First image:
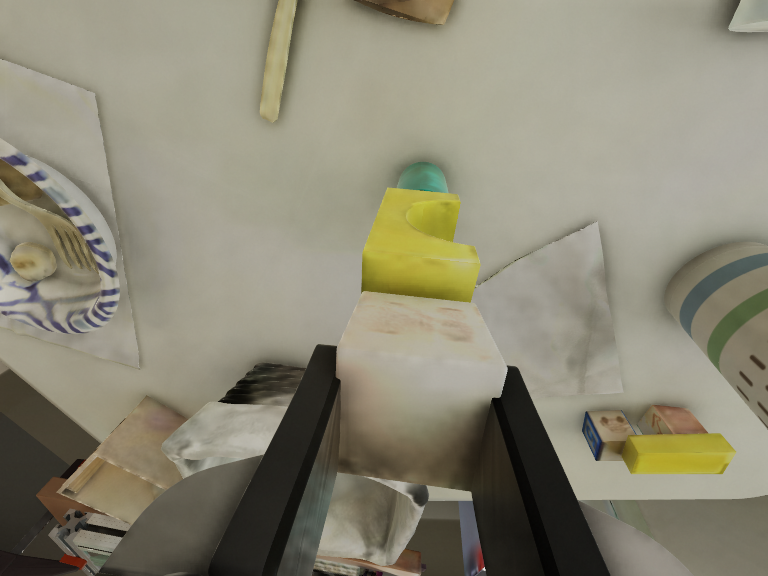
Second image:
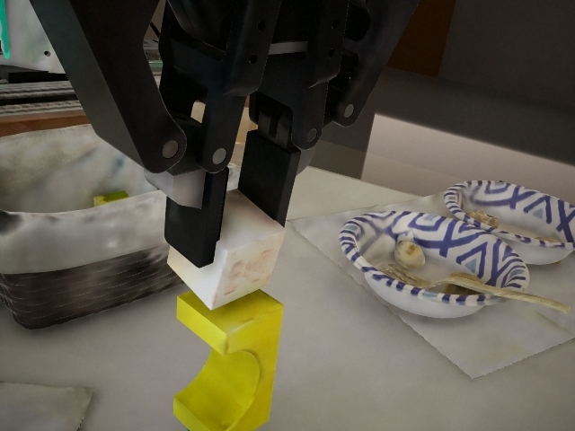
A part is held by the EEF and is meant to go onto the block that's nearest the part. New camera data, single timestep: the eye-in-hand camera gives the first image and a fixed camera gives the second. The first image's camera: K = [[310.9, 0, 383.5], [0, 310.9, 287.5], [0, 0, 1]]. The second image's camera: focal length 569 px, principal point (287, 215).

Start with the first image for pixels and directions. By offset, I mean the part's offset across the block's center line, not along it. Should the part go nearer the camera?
Yes
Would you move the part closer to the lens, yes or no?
Yes
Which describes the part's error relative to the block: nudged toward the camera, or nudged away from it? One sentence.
It's nudged away from the camera.
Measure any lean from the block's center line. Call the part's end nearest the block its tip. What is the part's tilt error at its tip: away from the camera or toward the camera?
The tip is off by 13° away from the camera.
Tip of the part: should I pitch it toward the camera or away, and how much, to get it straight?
Toward, 13°
